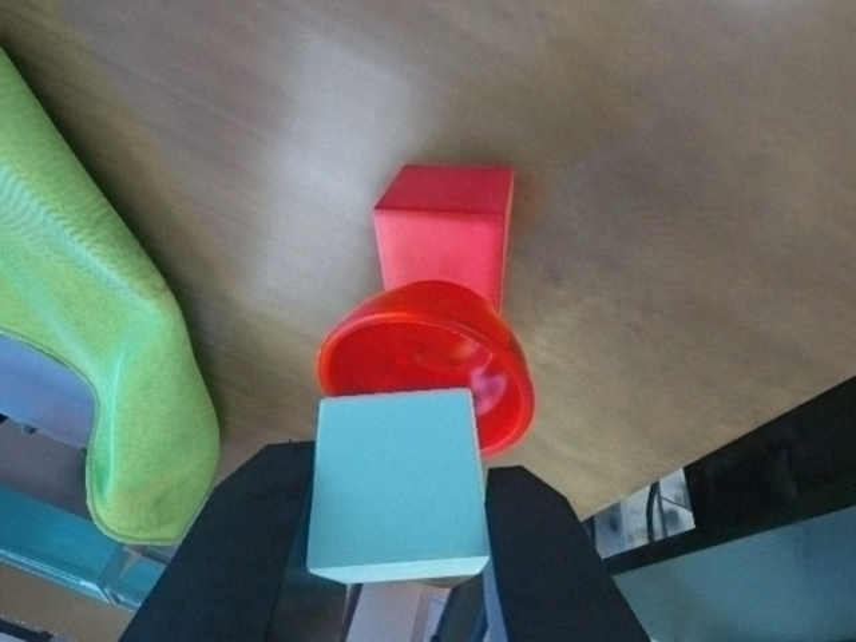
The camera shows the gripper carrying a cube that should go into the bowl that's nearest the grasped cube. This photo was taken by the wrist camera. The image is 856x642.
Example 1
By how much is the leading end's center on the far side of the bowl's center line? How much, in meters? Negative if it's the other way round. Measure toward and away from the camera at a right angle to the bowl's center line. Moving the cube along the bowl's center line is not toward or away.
-0.0107
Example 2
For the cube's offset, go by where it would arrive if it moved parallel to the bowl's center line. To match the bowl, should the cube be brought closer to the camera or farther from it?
Farther
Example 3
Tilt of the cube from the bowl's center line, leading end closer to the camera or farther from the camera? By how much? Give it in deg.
closer, 11°
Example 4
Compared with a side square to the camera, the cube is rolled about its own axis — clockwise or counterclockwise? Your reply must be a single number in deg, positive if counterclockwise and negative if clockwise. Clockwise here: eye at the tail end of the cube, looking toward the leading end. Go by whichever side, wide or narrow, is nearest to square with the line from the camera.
4
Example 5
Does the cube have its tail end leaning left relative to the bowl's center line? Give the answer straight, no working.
no
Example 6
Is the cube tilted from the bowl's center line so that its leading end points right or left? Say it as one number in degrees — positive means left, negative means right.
19
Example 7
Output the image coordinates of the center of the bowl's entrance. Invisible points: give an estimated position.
(420, 398)
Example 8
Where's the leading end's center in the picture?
(401, 419)
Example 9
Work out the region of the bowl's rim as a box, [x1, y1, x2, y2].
[326, 322, 522, 455]
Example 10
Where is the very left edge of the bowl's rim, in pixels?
(326, 368)
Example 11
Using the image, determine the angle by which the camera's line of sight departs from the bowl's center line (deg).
52°
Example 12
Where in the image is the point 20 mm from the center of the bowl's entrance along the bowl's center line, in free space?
(395, 483)
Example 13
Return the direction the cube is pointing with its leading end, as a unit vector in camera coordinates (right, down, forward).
[-0.06, -0.82, 0.56]
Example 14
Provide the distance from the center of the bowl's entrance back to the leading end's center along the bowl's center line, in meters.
0.0138 m
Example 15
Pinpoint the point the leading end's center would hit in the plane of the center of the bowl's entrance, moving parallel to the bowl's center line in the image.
(420, 362)
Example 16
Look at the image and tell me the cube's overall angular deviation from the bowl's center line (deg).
22°
